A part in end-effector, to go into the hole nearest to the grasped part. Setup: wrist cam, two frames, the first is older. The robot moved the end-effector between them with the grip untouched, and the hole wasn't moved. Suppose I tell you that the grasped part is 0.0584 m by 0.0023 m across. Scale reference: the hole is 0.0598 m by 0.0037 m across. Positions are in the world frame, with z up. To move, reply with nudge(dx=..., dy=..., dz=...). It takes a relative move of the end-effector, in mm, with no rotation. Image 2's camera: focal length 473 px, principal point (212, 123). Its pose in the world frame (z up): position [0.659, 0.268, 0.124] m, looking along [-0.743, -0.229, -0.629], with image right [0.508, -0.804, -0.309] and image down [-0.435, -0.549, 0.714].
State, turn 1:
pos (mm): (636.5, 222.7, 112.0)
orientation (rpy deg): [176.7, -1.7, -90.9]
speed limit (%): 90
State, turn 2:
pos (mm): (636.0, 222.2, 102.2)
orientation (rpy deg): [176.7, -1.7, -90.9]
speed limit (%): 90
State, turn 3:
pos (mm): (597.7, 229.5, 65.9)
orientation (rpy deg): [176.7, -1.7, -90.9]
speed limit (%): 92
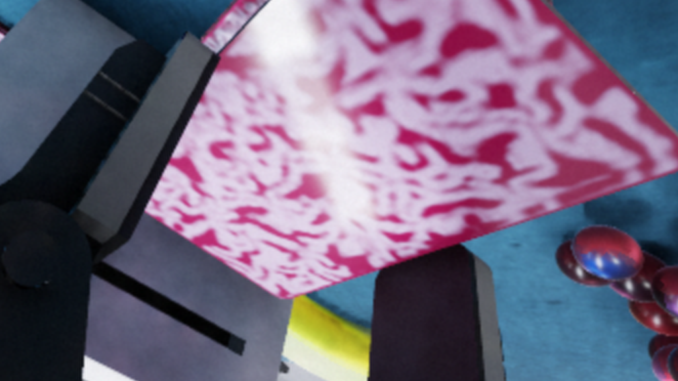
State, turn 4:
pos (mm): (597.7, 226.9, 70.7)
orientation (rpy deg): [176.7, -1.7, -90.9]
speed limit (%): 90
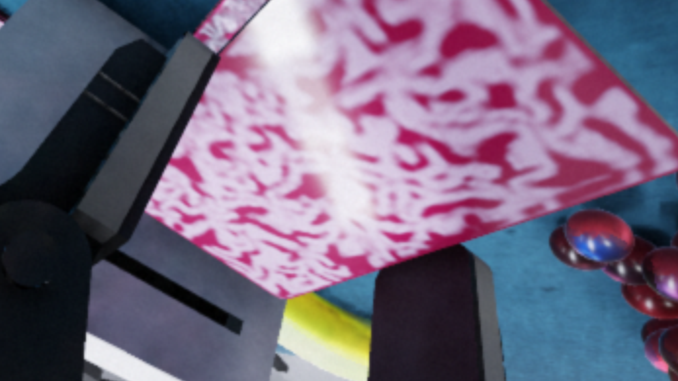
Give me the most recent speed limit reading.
90%
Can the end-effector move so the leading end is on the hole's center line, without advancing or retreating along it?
nudge(dx=0.0, dy=3.9, dz=5.7)
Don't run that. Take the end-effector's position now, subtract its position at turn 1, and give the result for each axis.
(-38.8, 4.2, -41.3)
